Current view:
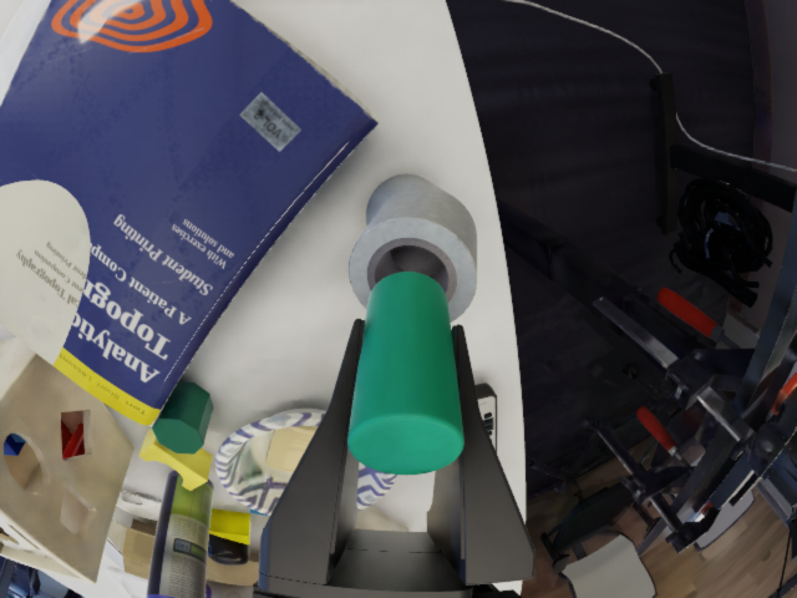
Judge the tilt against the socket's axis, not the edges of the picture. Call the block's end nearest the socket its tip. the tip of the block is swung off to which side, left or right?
left
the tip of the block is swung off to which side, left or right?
left
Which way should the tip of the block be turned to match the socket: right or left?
Right
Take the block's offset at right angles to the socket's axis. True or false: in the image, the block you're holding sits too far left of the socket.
False
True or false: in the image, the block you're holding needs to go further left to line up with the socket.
True
